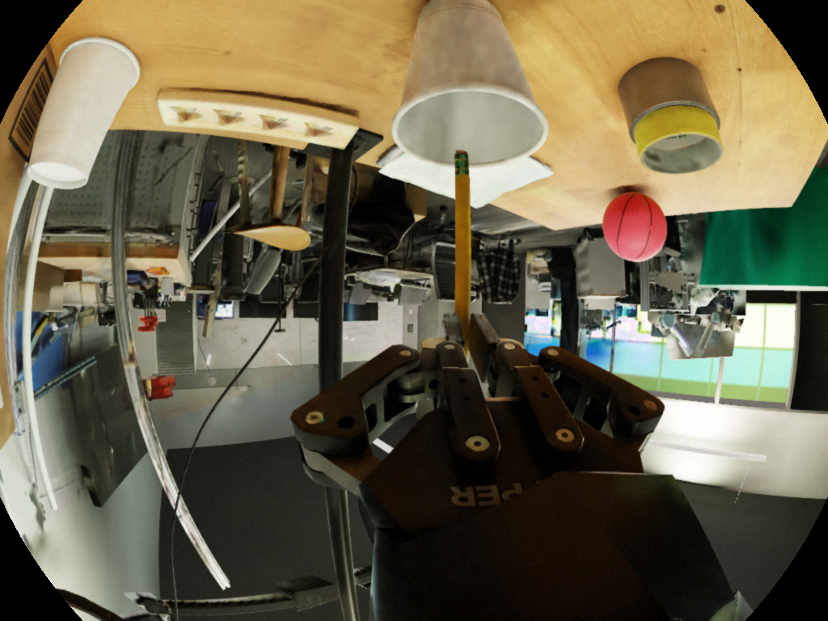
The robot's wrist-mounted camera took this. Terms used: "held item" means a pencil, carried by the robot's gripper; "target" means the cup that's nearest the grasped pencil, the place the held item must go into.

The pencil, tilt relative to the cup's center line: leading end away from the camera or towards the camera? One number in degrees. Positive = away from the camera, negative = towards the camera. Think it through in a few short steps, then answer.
If it were straight, the pencil would be seen about 61° from end-on
It's seen about 60° from end-on
Its tail end leans 61 - 60 = 1° towards the camera, so its leading end points away from the camera
Final answer: 1

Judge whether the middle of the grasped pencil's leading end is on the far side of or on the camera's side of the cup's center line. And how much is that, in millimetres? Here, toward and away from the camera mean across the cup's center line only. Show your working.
Leading end at (461, 150), cup at (470, 136)
Gap along the axis ≈ 0.1 mm
Pushed straight in, it lands at (461, 150)
Its miss has a component of 13.9 px away from the camera
Scale that way ≈ 0.82 px/mm
Offset = 13.9 / 0.82 = 17.0 mm
Final answer: Far side, 17.0 mm
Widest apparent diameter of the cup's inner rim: 146 px
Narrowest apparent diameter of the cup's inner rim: 75 px
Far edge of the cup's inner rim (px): (470, 167)
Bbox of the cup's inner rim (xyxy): [396, 91, 543, 166]
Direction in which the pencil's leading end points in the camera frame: [0.02, -1.00, 0.01]
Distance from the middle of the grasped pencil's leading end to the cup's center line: 17.9 mm
